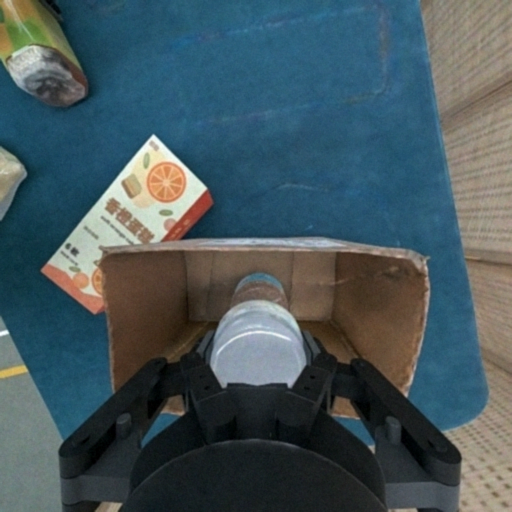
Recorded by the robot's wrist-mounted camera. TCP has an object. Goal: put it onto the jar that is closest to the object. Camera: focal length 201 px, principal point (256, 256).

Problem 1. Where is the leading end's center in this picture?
(258, 339)
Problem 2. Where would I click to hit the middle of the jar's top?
(259, 315)
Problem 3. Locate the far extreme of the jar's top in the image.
(258, 340)
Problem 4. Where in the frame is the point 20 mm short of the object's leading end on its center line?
(258, 355)
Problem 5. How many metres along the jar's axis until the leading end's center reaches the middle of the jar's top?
Can't tell exactly at this size: about 0.0390 to 0.0630 m. A closer look would settle it.
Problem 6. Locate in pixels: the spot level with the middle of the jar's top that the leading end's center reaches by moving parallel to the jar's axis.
(258, 312)
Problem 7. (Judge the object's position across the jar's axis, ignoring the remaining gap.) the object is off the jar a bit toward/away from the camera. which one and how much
toward, 2.5 mm
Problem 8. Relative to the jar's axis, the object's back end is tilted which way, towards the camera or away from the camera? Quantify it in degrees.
1 degree away
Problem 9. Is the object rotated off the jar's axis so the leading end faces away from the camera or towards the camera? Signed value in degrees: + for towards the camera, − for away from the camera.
1
